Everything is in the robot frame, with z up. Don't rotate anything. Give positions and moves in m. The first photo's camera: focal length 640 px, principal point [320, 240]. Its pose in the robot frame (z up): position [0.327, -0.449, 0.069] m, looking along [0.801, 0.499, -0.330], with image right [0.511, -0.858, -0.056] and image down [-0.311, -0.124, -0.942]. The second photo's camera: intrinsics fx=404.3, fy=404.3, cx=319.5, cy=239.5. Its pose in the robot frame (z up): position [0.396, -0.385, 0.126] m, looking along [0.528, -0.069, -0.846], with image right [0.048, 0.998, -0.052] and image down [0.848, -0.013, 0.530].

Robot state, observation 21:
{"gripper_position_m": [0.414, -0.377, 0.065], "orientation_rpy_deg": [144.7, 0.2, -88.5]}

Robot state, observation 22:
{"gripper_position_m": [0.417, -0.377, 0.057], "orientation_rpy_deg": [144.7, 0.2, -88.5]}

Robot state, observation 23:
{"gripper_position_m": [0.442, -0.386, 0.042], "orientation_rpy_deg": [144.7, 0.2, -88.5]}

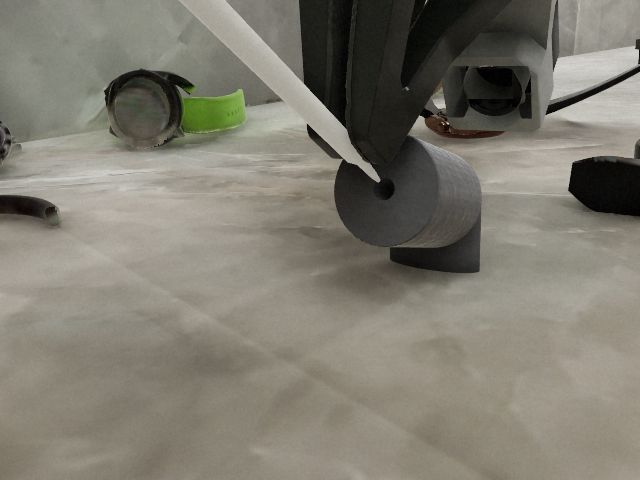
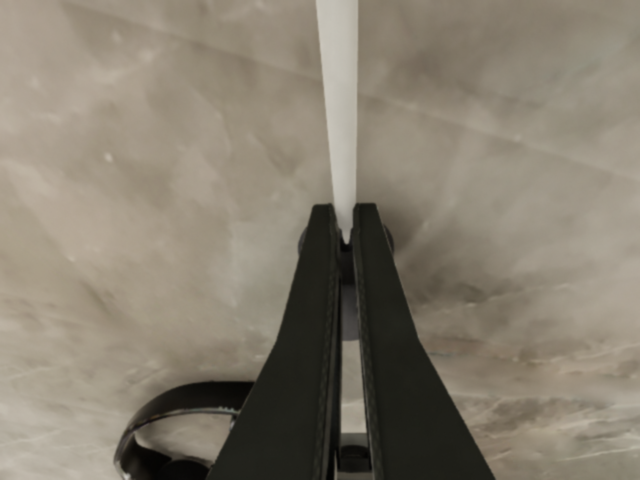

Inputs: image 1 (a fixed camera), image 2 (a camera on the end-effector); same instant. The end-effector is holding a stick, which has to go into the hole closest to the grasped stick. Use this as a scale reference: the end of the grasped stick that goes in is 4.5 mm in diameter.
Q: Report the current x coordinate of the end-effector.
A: 0.442
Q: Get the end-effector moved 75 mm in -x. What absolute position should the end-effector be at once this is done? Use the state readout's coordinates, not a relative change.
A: [0.367, -0.386, 0.042]
